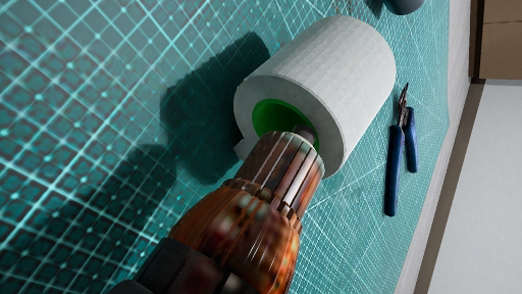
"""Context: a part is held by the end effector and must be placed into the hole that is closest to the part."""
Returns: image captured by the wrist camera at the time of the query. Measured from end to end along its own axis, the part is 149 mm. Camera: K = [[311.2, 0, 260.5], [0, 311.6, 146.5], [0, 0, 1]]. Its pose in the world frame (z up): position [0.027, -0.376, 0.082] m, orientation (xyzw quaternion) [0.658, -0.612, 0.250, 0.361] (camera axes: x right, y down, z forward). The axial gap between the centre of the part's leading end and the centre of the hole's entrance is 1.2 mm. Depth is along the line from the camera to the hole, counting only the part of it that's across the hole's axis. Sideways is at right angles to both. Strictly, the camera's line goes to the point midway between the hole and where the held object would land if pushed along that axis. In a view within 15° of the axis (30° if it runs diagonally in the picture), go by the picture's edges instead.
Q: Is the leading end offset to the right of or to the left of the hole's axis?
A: right
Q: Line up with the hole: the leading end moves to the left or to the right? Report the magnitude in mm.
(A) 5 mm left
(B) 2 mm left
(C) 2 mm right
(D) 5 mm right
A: A
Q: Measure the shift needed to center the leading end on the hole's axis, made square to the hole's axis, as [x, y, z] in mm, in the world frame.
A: [-2.1, -1.6, -9.0]
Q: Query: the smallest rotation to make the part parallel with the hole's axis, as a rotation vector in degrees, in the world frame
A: [-2, -1, -9]
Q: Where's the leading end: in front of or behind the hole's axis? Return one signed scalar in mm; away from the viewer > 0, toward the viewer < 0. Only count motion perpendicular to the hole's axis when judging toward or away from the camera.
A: -8
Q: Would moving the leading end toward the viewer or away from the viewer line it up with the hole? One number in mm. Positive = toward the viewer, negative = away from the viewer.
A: -8
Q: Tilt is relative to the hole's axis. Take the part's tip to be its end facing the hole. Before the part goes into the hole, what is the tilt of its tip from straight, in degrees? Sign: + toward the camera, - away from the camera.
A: +4.9°
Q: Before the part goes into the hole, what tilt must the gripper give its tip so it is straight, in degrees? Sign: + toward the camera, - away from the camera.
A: -4.9°
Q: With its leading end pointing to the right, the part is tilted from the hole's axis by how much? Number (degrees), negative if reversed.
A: -7.6
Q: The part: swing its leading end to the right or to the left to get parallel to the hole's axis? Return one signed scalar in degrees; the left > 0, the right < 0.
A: -7.6
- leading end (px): (305, 132)
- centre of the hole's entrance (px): (283, 132)
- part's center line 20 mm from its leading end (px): (271, 189)
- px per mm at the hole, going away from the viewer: 2.0
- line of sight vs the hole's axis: 52.0 degrees
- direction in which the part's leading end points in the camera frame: [0.49, -0.73, 0.48]
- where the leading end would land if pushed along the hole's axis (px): (307, 129)
